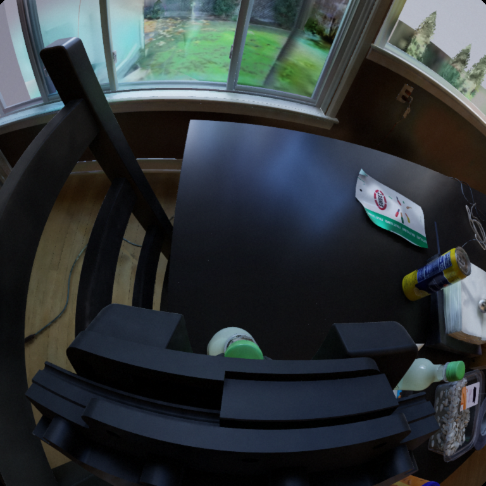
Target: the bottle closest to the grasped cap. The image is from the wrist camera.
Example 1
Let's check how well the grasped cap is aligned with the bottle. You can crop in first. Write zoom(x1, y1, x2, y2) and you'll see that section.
zoom(190, 310, 290, 410)
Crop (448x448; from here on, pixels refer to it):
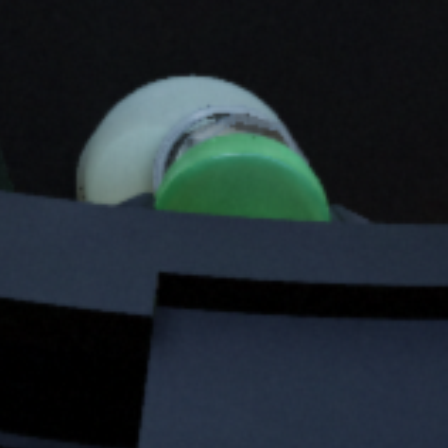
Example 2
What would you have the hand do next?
Swing the grasped cap's back end 9° right and 10° up in the image, pivoting on its leading end. Shift the grasped cap 2.6 mm right and 6.4 mm up in the image. Then guide it straight on.
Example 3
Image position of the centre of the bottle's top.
(247, 175)
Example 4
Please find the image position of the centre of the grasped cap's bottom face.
(239, 215)
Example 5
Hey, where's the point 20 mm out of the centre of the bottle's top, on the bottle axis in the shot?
(271, 172)
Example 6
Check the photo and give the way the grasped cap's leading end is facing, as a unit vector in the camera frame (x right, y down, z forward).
[-0.01, 0.29, 0.96]
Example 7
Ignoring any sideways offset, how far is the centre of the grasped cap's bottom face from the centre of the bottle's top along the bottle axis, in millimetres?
Can't tell exactly when looking along the axis: roughly 0 to 17 mm. A look from the side would settle it.
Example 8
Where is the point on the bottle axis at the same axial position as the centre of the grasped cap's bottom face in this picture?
(256, 174)
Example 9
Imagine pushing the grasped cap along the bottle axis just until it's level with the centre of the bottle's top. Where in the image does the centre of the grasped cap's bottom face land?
(230, 214)
